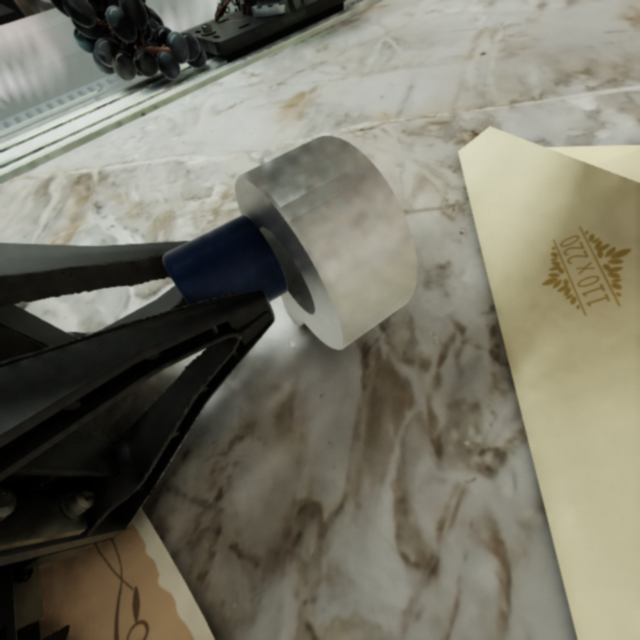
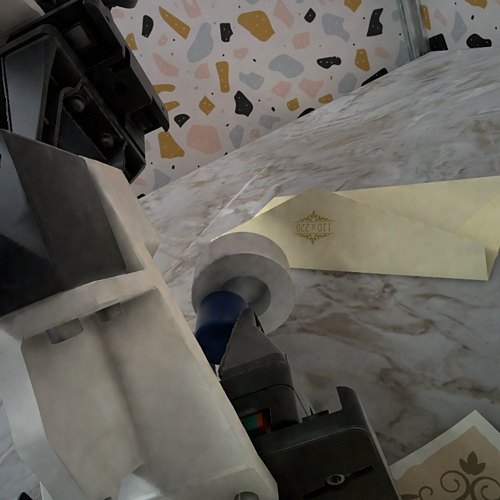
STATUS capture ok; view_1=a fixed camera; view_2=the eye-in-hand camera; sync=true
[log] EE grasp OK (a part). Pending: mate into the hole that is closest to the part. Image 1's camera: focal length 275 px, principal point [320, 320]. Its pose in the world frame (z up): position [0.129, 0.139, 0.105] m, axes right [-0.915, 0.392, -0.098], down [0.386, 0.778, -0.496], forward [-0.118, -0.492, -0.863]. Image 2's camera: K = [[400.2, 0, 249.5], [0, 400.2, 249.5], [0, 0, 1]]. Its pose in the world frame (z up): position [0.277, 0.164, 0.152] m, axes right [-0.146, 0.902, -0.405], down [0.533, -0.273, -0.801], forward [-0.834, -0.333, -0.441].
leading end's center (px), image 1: [264, 255]
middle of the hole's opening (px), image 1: [286, 273]
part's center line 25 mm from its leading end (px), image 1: [189, 296]
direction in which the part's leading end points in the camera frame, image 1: [0.81, -0.53, 0.24]
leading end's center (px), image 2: [223, 312]
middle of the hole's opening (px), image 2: [243, 298]
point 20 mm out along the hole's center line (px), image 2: [245, 323]
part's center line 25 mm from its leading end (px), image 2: [222, 344]
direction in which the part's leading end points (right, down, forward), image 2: [-0.04, -0.44, 0.90]
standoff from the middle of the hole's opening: 0.9 mm
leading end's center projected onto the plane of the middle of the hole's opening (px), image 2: [223, 311]
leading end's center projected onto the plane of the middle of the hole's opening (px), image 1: [267, 254]
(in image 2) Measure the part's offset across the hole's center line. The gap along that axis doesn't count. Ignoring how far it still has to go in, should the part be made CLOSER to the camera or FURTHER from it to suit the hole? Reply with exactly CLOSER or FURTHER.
CLOSER
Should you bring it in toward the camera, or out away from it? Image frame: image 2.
In toward the camera
